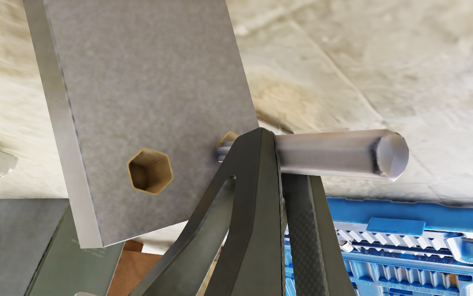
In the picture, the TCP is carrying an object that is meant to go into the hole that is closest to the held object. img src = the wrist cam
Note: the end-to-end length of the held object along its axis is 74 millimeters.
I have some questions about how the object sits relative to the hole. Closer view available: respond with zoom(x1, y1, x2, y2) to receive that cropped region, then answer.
zoom(170, 90, 290, 210)
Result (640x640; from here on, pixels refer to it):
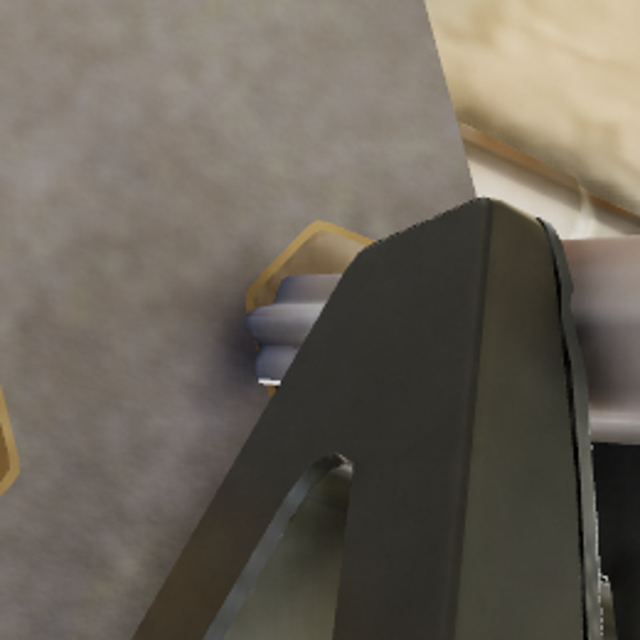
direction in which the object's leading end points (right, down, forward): [-0.48, 0.01, 0.88]
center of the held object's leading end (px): (294, 337)
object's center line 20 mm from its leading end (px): (450, 339)
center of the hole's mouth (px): (347, 333)
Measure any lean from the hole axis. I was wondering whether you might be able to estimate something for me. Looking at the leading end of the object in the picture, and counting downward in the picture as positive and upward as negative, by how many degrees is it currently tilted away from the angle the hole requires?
-9°
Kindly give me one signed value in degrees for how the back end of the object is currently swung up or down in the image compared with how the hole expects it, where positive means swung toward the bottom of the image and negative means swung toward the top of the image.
+9°
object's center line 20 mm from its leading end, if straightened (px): (468, 273)
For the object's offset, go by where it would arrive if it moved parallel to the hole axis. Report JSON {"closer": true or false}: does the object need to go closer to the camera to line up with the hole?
{"closer": false}
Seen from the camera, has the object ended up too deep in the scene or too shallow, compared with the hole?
Too shallow
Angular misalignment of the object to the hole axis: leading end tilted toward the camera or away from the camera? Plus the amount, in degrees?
7 degrees away
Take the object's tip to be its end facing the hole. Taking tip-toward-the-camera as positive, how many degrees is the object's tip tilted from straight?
-7 degrees
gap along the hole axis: 1.0 mm
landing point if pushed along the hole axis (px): (286, 340)
